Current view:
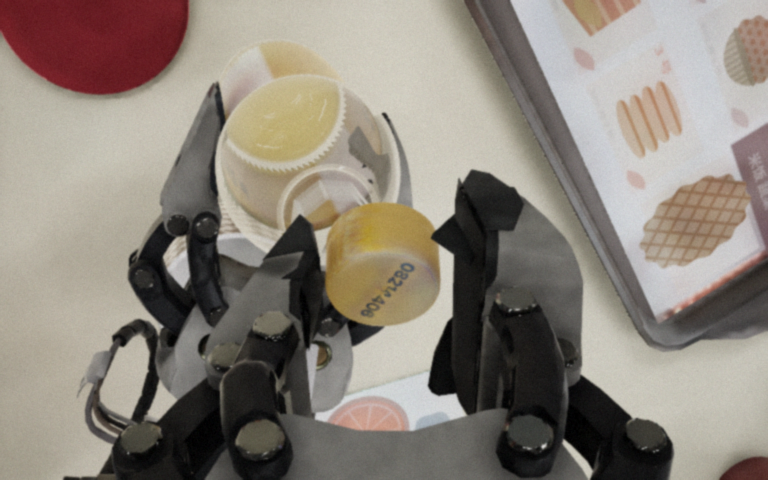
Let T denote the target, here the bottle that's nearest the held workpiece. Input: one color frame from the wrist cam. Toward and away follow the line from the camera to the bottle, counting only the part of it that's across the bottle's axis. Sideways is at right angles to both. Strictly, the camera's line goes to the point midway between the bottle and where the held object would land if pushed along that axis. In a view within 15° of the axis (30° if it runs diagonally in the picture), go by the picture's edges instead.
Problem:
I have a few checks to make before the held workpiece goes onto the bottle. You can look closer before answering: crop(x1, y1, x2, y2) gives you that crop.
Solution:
crop(210, 90, 510, 390)
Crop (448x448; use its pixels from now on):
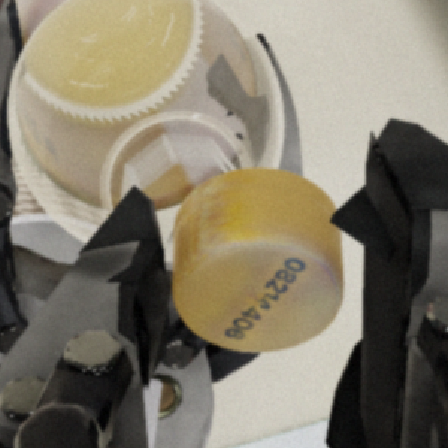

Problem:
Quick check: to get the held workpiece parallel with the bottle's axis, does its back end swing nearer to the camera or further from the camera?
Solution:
Nearer

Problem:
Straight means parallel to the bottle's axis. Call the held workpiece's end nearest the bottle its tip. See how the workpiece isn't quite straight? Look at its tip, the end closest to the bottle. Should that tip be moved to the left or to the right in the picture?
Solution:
Left

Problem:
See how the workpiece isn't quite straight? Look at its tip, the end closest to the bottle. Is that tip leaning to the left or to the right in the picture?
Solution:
Right

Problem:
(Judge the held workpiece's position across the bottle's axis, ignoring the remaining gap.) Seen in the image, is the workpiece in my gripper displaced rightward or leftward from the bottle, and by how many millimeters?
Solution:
Rightward, 9.5 mm

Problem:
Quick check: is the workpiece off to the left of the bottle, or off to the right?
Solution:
It's off to the right.

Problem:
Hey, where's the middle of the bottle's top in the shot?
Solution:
[190, 216]

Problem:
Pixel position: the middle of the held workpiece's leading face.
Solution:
[257, 228]

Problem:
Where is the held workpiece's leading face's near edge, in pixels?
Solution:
[220, 171]

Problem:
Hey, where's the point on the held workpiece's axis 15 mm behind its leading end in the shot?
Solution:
[258, 291]

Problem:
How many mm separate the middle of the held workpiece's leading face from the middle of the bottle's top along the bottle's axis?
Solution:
12.6 mm

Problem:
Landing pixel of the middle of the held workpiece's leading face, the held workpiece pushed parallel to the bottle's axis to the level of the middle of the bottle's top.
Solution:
[242, 202]

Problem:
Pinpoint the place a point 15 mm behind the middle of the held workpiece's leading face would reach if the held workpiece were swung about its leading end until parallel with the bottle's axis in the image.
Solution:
[277, 263]

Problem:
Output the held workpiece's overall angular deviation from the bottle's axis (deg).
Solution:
24°
